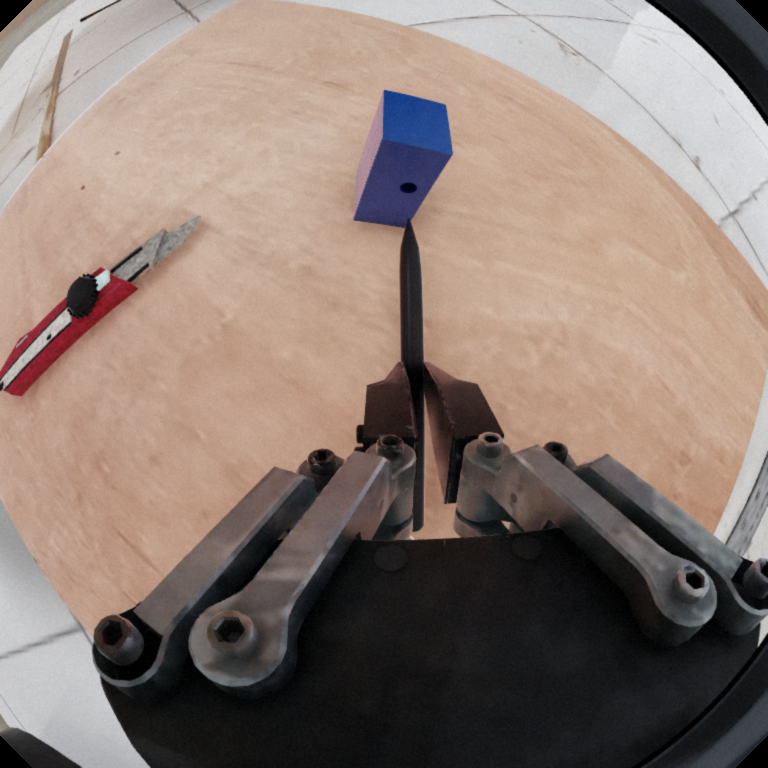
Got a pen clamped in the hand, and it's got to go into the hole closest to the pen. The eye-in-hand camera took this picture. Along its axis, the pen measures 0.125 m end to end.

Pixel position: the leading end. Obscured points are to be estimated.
(408, 218)
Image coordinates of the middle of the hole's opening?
(408, 188)
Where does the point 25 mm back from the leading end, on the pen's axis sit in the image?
(410, 274)
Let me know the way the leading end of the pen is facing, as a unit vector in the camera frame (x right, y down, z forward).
[-0.01, -1.00, 0.03]
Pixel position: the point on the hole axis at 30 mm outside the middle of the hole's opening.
(409, 246)
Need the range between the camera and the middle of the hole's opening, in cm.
16.1 cm
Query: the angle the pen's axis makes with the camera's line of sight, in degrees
62.1
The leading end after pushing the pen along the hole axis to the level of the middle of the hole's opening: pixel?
(407, 190)
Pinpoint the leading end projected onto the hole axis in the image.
(409, 215)
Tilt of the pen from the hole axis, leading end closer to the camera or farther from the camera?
closer
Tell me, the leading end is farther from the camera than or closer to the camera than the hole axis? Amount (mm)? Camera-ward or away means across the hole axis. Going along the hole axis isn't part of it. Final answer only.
2 mm farther
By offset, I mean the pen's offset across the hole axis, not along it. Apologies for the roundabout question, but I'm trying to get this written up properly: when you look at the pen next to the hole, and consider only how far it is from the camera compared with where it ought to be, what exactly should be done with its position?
Move it closer to the camera
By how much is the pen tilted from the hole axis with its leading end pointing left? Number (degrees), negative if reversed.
0.8
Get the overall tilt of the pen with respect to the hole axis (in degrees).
6.9
